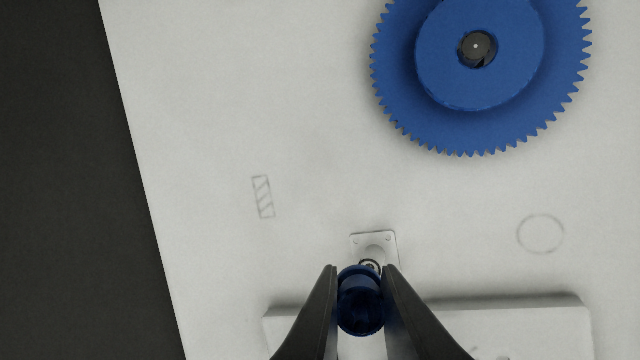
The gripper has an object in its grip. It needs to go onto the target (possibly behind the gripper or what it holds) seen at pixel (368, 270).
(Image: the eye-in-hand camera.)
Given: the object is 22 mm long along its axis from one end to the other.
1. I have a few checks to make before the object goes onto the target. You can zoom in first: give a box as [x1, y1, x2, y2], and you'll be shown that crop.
[300, 210, 450, 360]
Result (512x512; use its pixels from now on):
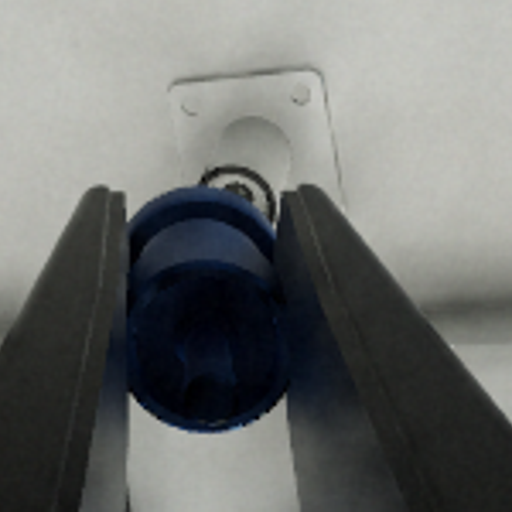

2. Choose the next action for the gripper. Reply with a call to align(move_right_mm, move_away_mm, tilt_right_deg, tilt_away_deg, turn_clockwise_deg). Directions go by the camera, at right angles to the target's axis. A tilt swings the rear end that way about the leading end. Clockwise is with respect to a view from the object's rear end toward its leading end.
align(1.1, 2.6, -11, 7, 0)
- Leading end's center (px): (199, 265)
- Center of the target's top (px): (234, 207)
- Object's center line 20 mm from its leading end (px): (210, 386)
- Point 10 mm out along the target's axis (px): (218, 250)
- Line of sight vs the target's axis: 25°
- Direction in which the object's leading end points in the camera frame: [0.07, -0.11, 0.99]
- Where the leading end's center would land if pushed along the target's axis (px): (232, 180)
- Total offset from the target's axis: 0.0028 m
